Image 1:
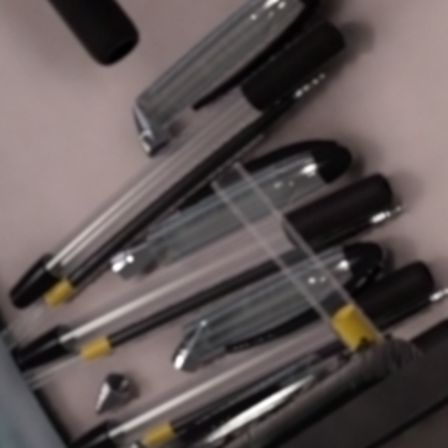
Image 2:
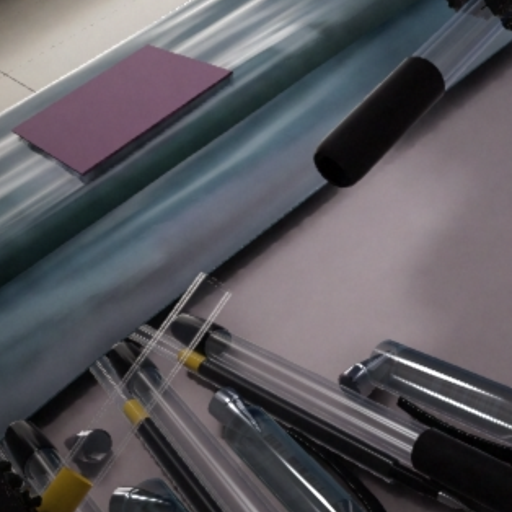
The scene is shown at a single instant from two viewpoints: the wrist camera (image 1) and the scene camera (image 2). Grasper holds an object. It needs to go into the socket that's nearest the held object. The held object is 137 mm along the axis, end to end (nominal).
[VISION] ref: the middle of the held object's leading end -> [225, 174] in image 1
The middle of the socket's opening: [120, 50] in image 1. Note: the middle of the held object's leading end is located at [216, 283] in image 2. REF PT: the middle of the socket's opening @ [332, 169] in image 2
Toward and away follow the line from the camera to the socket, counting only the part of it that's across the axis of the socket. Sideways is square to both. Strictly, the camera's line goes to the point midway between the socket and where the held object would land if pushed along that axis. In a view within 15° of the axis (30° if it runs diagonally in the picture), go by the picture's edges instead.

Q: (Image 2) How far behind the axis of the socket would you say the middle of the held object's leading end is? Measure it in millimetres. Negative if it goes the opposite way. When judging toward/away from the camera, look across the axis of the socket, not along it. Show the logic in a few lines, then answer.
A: Image 2: leading end at [216, 283], socket at [332, 169]
Image 1: leading end at [225, 174], socket at [120, 50]
Let g be the gap along the axis, d the offset away from image 2's camera, and s the offset to the right in image 2
s ≈ -1.5 mm
In image 2 it looks 23.9 mm out along the axis: 0.87 g + 0.49 d = 23.9
In image 1 it looks 0.3 mm across the axis (right is positive): -0.54 d + 0.84 s = 0.3
Solving: g = 29.1 mm, d = -2.9 mm
Answer: -2.9

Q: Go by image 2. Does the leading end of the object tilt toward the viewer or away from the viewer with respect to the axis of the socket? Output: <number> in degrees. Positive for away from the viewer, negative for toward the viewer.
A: -10
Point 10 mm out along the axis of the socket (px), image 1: [155, 93]
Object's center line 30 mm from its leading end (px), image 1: [338, 309]
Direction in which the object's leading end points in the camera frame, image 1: [-0.60, -0.72, -0.36]
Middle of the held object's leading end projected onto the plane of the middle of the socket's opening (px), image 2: [331, 157]
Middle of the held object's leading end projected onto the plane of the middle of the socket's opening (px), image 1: [118, 45]
